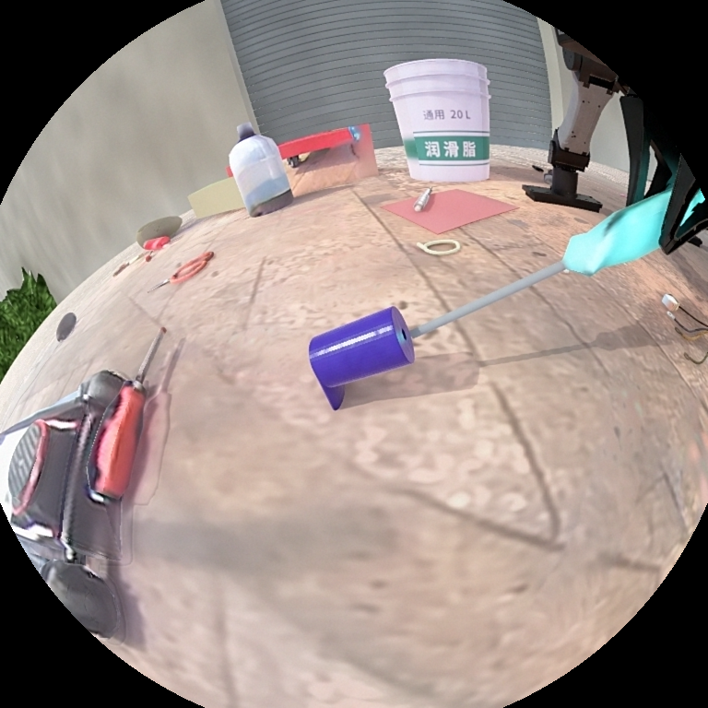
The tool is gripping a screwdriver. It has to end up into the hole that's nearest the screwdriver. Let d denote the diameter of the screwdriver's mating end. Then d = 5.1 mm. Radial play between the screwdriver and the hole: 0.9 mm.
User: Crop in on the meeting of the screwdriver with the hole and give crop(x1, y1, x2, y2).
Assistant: crop(380, 280, 480, 380)
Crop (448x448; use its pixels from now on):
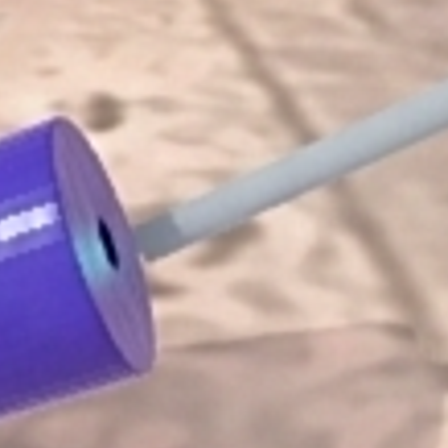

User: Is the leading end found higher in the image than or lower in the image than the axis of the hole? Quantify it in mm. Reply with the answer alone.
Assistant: lower, 1.5 mm

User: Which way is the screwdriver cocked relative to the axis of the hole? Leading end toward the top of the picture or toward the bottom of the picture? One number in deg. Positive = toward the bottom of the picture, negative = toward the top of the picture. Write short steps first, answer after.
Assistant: Leading end at [142, 245]
30 mm back along its center line: [357, 146]
If it were straight, that would be at [366, 168]
The difference has a component of 24.0 px toward the top of the picture
At about 8.38 px/mm, that's 24.0 / 8.38 = 2.9 mm
Its back end leans asin(2.9 / 30) = 6° that way, so its leading end points toward the bottom of the picture
Answer: +6

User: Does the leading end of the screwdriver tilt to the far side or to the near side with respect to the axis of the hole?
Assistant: far side

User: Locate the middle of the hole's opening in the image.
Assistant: [107, 243]

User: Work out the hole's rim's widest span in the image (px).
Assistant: 57 px

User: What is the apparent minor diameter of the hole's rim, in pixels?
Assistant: 12 px

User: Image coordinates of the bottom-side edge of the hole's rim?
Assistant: [117, 271]

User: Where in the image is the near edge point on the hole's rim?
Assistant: [101, 245]

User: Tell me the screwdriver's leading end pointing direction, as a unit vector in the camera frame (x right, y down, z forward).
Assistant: [-0.79, 0.37, 0.49]

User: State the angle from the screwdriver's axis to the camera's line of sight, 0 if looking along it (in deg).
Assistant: 74°

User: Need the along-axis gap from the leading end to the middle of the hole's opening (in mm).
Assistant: 2.8 mm

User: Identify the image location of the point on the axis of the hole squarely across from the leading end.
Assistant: [129, 236]

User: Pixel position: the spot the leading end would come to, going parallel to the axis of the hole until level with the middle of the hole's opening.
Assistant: [121, 252]

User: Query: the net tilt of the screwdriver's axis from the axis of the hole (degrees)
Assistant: 7°
